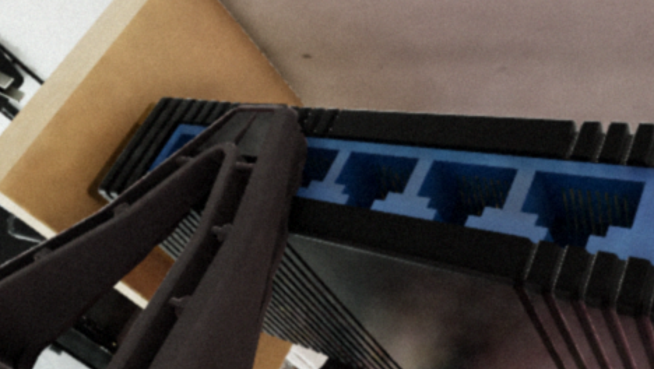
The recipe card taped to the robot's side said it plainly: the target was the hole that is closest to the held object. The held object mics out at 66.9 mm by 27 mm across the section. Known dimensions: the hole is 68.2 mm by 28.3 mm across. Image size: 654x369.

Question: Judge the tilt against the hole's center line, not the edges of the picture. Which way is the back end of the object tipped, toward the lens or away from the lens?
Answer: Away from the lens

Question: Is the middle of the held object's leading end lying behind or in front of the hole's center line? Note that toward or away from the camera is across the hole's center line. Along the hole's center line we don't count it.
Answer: in front

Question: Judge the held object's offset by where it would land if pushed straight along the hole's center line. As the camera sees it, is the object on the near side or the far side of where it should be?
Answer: the near side

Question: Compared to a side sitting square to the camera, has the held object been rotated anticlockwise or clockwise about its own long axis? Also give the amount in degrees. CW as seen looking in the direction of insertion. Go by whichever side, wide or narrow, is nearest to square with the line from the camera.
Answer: clockwise, 23.3°

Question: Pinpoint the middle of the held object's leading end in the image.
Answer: (210, 223)

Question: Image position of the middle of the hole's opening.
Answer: (206, 223)

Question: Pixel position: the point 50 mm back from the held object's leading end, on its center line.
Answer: (379, 265)

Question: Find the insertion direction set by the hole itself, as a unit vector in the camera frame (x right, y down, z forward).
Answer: [-0.62, -0.06, 0.78]

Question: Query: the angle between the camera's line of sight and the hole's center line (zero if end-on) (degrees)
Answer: 36.7°

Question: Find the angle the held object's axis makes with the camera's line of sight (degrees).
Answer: 43.1°

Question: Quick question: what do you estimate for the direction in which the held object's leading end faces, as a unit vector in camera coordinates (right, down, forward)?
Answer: [-0.69, -0.08, 0.71]

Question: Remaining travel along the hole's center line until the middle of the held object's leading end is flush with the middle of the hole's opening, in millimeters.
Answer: 9 mm

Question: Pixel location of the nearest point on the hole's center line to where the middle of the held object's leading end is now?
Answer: (227, 228)

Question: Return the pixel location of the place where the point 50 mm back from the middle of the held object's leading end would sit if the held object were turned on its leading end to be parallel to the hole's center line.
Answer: (363, 263)

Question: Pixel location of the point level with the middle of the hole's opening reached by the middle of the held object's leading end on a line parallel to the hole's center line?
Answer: (189, 217)

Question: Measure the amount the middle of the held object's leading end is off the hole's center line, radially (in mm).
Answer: 6 mm
